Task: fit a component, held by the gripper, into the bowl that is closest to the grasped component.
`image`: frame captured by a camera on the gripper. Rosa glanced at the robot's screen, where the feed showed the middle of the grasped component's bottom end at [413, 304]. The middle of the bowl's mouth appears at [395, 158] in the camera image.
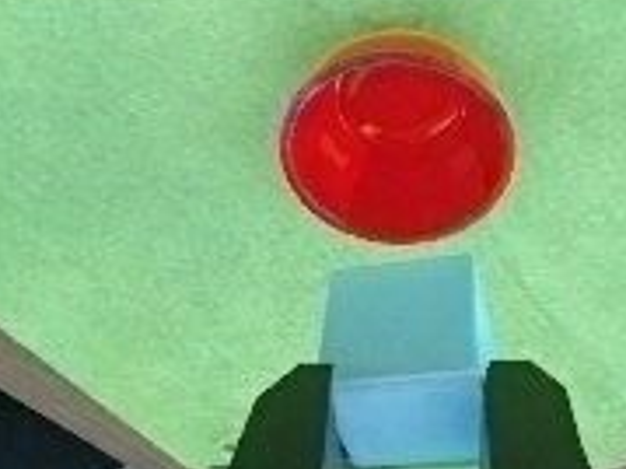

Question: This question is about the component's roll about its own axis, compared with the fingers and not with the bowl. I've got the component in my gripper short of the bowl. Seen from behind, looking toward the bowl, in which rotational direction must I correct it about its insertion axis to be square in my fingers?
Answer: Clockwise

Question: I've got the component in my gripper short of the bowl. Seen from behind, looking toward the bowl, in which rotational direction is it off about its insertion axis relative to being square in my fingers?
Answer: Counter-clockwise

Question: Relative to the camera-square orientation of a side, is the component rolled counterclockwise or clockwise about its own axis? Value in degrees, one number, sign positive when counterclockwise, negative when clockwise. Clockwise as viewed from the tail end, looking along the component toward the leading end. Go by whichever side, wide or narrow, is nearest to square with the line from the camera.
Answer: 13

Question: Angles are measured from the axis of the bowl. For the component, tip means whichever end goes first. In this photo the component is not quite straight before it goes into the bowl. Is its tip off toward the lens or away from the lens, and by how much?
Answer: Toward the lens, 4°

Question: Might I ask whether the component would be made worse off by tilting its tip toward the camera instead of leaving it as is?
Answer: Yes

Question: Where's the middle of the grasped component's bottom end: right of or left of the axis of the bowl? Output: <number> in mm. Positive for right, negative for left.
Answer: 5

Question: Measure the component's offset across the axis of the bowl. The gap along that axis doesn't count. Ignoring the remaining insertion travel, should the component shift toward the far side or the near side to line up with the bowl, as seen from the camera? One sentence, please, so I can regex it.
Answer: It should shift toward the near side.
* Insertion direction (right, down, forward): [0.10, -0.60, 0.79]
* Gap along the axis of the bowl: 32 mm
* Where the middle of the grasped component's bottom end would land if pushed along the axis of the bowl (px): [419, 191]
